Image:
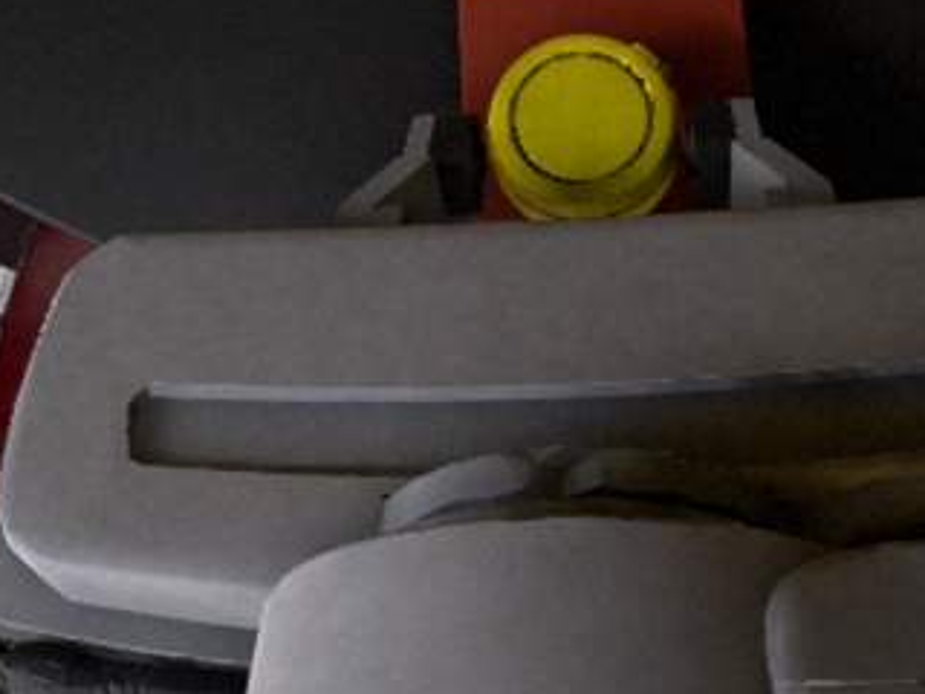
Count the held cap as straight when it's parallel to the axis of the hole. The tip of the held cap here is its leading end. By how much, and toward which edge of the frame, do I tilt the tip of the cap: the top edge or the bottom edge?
11.3° toward the top edge
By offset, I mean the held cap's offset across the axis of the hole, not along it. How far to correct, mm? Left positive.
-2.0 mm
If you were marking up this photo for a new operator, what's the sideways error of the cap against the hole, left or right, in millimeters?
Left, 2.0 mm
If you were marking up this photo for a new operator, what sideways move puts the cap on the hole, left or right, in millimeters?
Right, 2.0 mm
